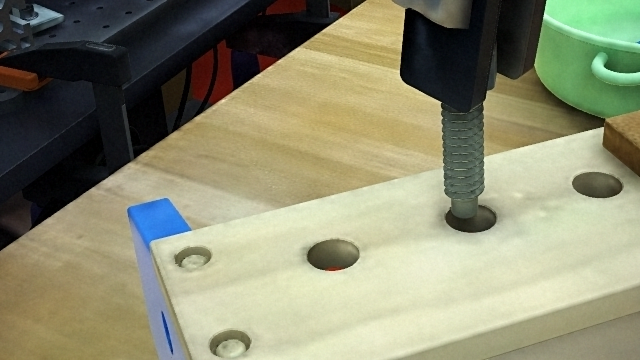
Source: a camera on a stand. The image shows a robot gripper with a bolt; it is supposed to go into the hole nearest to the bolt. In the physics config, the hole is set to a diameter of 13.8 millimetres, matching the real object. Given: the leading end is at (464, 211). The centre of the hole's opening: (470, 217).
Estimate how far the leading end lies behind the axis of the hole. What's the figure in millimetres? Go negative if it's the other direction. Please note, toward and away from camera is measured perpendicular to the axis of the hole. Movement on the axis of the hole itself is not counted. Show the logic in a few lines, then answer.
Leading end at (464, 211), hole at (470, 217)
Gap along the axis ≈ 1.1 mm
Pushed straight in, it lands at (464, 215)
Its miss has a component of 2.0 px away from the viewer
Scale that way ≈ 2.08 px/mm
Offset = 2.0 / 2.08 = 1.0 mm
So: 1.0

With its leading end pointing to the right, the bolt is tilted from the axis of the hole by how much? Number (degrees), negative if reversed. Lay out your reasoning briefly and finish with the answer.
Leading end at (464, 211)
20 mm back along its center line: (463, 150)
If it were straight, that would be at (466, 150)
The difference has a component of 2.9 px to the left
At about 3.8 px/mm, that's 2.9 / 3.8 = 0.8 mm
Its top leans asin(0.8 / 20) = 2° that way, so its leading end points to the right
So: 2

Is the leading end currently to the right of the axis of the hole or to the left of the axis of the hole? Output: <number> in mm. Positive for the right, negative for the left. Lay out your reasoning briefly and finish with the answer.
Leading end at (464, 211), hole at (470, 217)
Gap along the axis ≈ 1.1 mm
Pushed straight in, it lands at (464, 215)
Its miss has a component of 6.1 px to the left
Scale that way ≈ 3.65 px/mm
Offset = 6.1 / 3.65 = 1.7 mm
So: -1.7

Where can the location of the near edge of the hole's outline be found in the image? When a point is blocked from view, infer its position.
(470, 232)

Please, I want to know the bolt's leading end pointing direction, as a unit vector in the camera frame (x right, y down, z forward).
[0.10, 0.84, 0.54]

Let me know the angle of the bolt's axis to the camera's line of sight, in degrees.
55°
